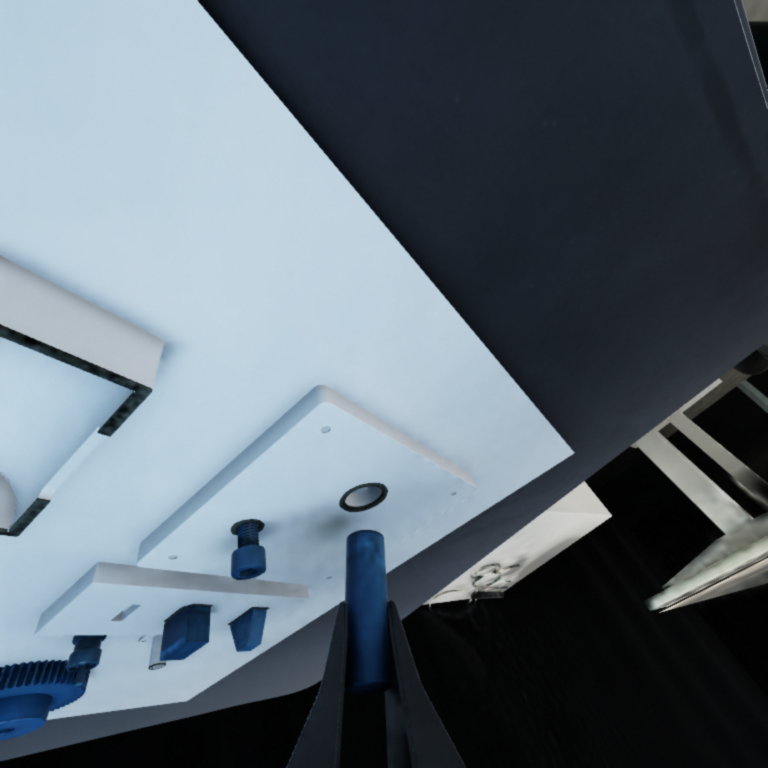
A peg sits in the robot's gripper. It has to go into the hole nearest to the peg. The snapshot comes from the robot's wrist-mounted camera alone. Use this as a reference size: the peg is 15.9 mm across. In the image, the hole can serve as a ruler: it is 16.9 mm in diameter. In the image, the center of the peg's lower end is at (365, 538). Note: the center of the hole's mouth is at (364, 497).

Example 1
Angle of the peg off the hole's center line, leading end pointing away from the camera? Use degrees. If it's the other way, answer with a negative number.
3
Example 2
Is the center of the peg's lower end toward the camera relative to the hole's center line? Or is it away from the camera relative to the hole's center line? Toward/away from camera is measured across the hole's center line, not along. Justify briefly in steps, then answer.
Leading end at (365, 538), hole at (364, 497)
Gap along the axis ≈ 14.9 mm
Pushed straight in, it lands at (357, 506)
Its miss has a component of 6.8 px away from the camera
Scale that way ≈ 1.13 px/mm
Offset = 6.8 / 1.13 = 6.0 mm
So: Away
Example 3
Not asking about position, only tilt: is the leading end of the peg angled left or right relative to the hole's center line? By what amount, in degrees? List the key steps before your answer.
Leading end at (365, 538)
30 mm back along its center line: (366, 619)
If it were straight, that would be at (385, 616)
The difference has a component of 19.2 px left
At about 2.81 px/mm, that's 19.2 / 2.81 = 6.8 mm
Its back end leans asin(6.8 / 30) = 13° that way, so its leading end points right
So: 13° right
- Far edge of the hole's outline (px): (366, 507)
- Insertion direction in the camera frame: [-0.28, -0.65, 0.70]
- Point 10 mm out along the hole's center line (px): (369, 518)
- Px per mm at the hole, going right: 2.3
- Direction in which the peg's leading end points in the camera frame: [-0.05, -0.66, 0.75]
